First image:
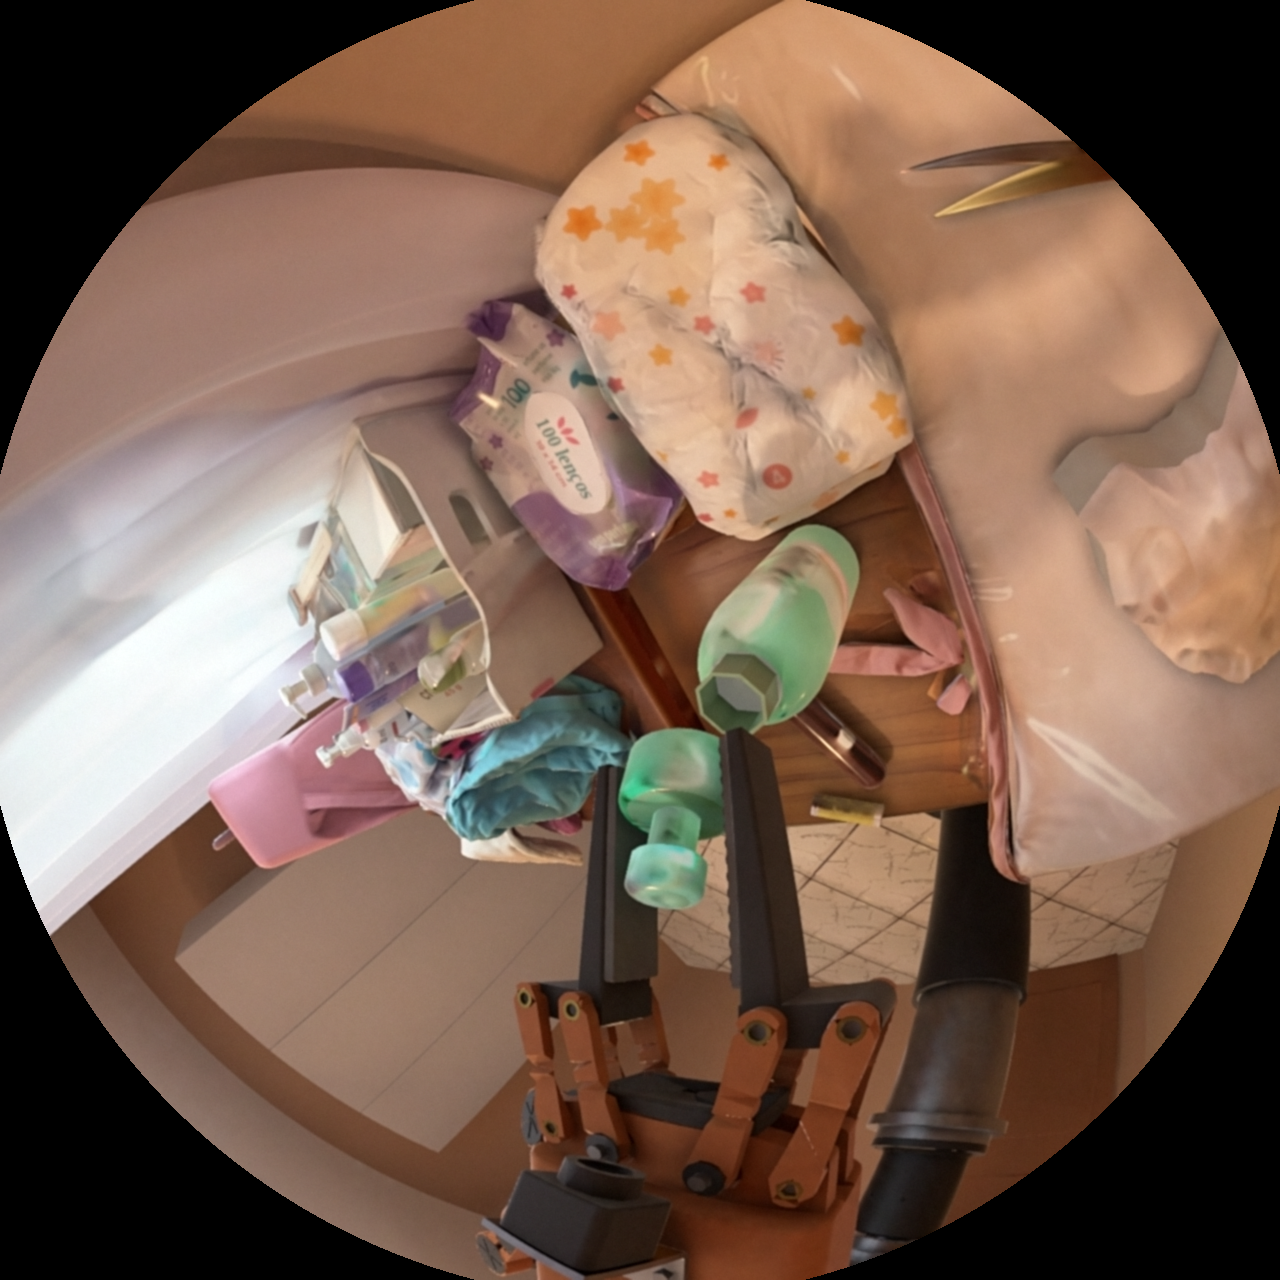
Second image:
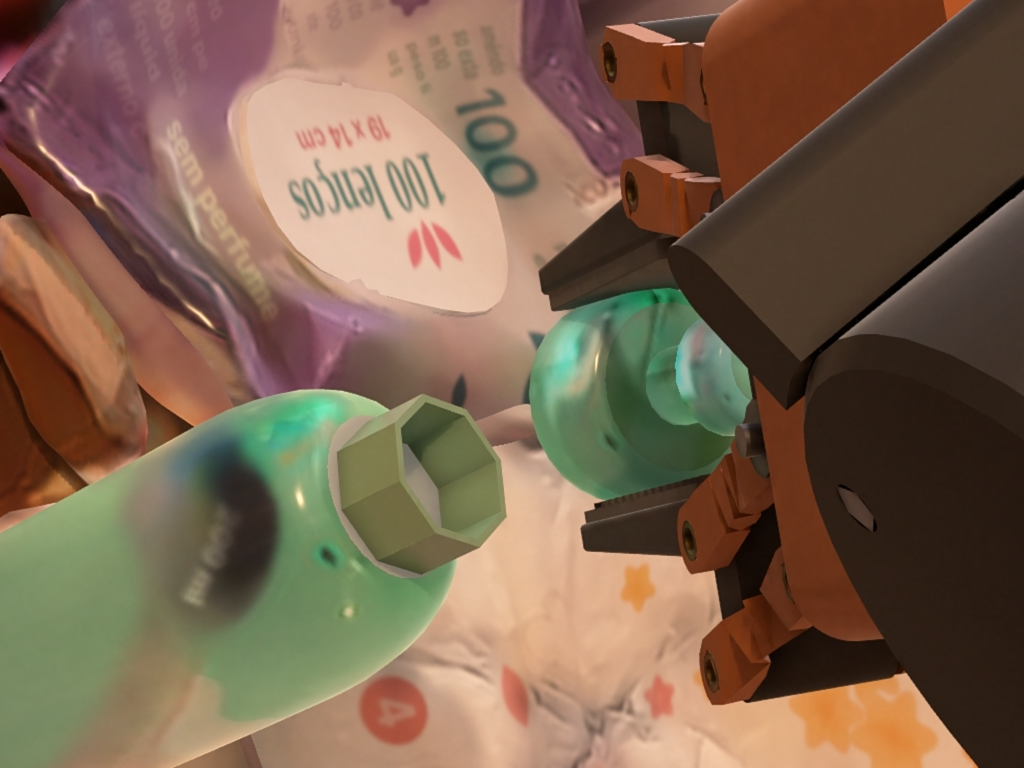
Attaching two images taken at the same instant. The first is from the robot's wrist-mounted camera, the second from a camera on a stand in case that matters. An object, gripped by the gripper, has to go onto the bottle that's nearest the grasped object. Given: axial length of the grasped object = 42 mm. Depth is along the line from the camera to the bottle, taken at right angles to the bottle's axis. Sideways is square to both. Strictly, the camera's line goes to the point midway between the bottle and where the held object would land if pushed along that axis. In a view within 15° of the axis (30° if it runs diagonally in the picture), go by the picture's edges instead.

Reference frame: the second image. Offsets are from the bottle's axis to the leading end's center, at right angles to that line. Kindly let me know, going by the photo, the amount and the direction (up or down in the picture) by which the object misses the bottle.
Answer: Down, 1.6 mm

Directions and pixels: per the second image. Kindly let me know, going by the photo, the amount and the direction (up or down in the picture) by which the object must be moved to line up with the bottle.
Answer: Up, 1.6 mm

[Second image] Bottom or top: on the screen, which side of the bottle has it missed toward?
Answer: bottom

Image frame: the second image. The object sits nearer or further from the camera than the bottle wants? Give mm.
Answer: Further, 1.5 mm.

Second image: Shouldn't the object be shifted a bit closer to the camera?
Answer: Yes

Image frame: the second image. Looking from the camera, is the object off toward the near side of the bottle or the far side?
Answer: Far side

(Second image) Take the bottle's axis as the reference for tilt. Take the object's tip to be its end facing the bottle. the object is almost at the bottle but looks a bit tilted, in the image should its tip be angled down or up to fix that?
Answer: its tip should be angled down.

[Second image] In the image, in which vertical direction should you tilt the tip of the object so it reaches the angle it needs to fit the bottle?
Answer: Down

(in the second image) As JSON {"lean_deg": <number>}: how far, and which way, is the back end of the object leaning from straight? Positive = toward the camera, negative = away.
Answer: {"lean_deg": 20}
